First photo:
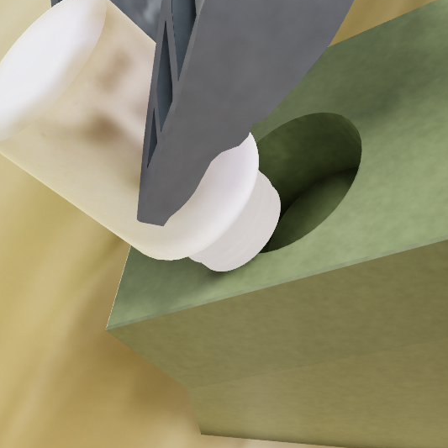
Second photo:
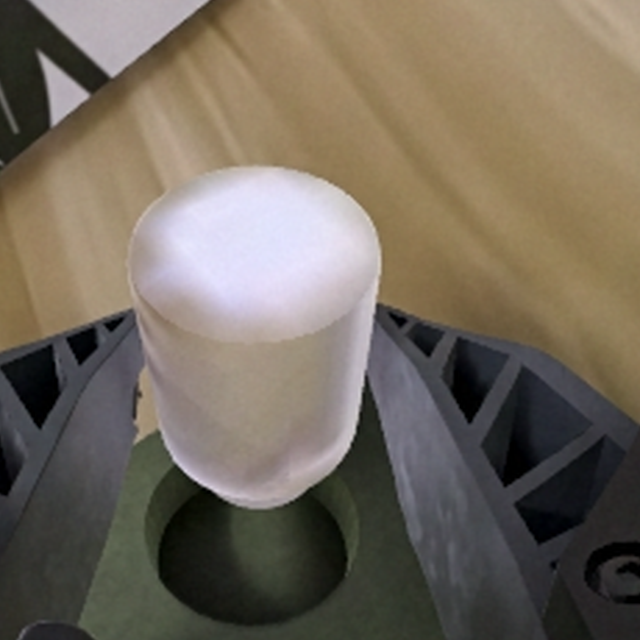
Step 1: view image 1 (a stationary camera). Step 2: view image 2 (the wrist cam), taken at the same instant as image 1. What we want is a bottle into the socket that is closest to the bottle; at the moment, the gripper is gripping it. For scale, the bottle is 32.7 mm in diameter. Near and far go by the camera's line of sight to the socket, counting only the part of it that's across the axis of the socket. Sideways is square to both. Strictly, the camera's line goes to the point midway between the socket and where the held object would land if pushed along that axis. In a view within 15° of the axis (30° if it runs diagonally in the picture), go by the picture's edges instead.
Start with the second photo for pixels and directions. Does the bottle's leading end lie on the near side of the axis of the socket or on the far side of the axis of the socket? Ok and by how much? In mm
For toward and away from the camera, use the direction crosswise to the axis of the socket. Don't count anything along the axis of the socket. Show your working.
The second photo: leading end at (259, 456), socket at (251, 526)
The first photo: leading end at (238, 225), socket at (285, 180)
Let g be the gap along the axis, d the offset away from the second photo's camera, and s the offset to the right in the second photo
s ≈ 1.6 mm
In the second photo it looks 13.2 mm out along the axis: 0.34 g + 0.94 d - 0.02 s = 13.2
In the first photo it looks -0.2 mm out along the axis: 0.81 g - 0.13 d + 0.57 s = -0.2
Solving: g = 0.8 mm, d = 13.8 mm
So: far side, 13.8 mm

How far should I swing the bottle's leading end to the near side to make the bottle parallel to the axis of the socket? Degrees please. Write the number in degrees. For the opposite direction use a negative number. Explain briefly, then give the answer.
Leading end at (259, 456)
50 mm back along its center line: (254, 272)
If it were straight, that would be at (258, 291)
The difference has a component of 19.7 px to the far side
At about 5.92 px/mm, that's 19.7 / 5.92 = 3.3 mm
Its tail end leans asin(3.3 / 50) = 4° that way, so its leading end points to the near side
So: -4

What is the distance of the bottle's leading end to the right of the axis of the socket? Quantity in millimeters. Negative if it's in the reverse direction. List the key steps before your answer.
Leading end at (259, 456), socket at (251, 526)
Gap along the axis ≈ 0.8 mm
Pushed straight in, it lands at (259, 457)
Its miss has a component of 9.3 px right
Scale that way ≈ 5.67 px/mm
Offset = 9.3 / 5.67 = 1.6 mm
So: 1.6

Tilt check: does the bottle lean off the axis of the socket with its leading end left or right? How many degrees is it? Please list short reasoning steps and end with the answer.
Leading end at (259, 456)
50 mm back along its center line: (254, 272)
If it were straight, that would be at (258, 291)
The difference has a component of 3.8 px left
At about 7.68 px/mm, that's 3.8 / 7.68 = 0.5 mm
Its tail end leans asin(0.5 / 50) = 1° that way, so its leading end points right
So: right, 1 degree
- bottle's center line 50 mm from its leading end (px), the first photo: (62, 82)
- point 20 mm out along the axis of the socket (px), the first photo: (229, 120)
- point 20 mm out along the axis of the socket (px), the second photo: (249, 483)
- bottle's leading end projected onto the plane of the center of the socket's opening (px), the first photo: (241, 227)
